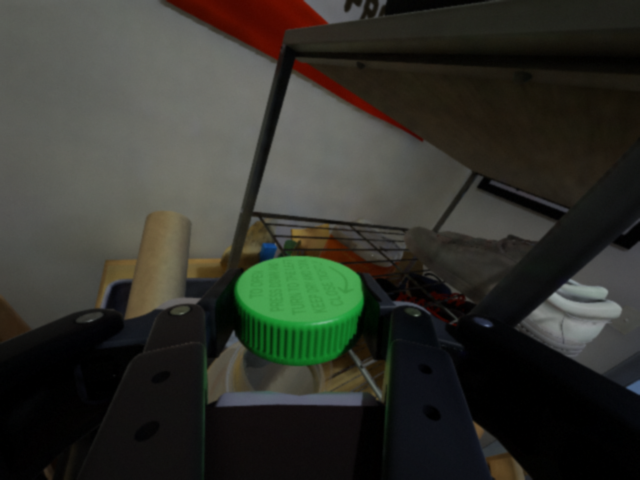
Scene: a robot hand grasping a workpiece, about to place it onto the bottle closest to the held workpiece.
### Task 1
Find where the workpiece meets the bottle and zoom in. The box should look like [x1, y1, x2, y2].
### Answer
[170, 200, 440, 470]
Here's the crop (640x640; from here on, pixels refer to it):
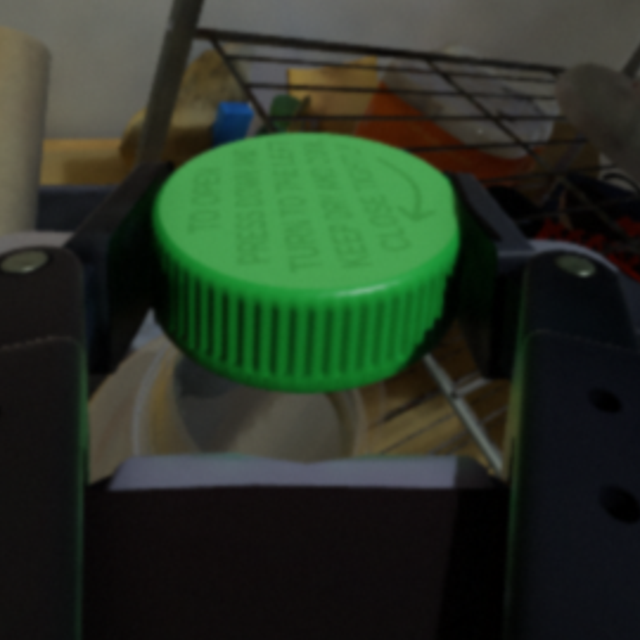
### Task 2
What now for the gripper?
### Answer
Tilt the workpiece's top 20° right and 3° to the near side, pivoting on its bottom. Shift the workpiece 5 mm right. Then slide it straight on.
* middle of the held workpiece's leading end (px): (310, 265)
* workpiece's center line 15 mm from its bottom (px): (313, 199)
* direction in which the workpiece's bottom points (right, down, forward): [-0.07, 0.94, 0.33]
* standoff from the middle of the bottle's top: 29 mm
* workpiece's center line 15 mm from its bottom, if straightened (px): (337, 211)
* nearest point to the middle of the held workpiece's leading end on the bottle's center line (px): (330, 281)
